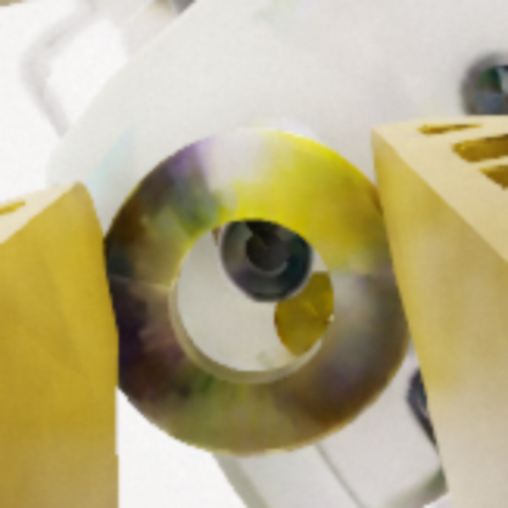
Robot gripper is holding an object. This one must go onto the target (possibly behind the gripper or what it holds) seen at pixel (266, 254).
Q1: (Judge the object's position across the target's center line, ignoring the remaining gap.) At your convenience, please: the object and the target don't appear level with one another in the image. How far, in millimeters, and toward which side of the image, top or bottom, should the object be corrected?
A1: Toward the top, 4.0 mm
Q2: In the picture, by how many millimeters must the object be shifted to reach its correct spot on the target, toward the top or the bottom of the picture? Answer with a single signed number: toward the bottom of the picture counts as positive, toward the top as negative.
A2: -4.0 mm
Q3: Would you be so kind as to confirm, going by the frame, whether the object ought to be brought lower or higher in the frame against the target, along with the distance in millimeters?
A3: Higher, 4.0 mm
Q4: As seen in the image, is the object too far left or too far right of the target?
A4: Too far left
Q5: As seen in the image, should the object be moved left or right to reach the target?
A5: Right
